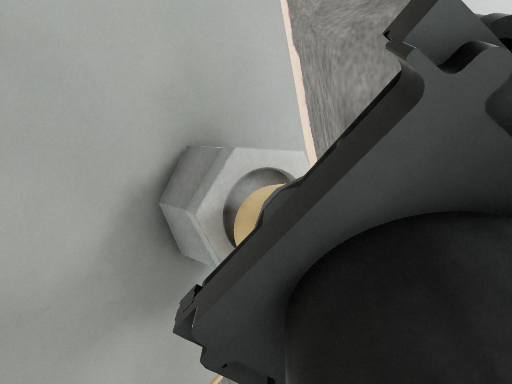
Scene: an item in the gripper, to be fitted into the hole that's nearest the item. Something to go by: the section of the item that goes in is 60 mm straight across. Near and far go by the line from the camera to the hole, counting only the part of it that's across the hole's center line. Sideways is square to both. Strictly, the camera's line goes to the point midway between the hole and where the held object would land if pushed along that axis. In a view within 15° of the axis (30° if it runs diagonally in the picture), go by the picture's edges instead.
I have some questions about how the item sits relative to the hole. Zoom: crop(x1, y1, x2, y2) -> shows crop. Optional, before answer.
crop(170, 120, 350, 300)
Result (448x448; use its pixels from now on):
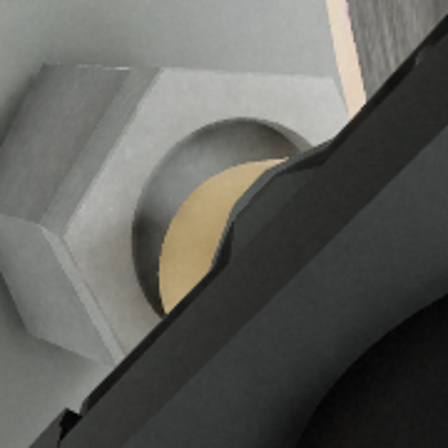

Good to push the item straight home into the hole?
No. Move the item 6.8 mm toward the top of the picture and 4.3 mm to the near side. Then push it straight in.
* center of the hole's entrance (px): (243,234)
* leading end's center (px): (256,266)
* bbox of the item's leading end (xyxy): [157, 161, 347, 368]
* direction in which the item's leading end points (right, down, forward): [-0.38, -0.10, 0.92]
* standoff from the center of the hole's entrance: 5.8 mm
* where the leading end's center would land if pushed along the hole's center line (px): (247,262)
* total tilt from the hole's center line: 1°
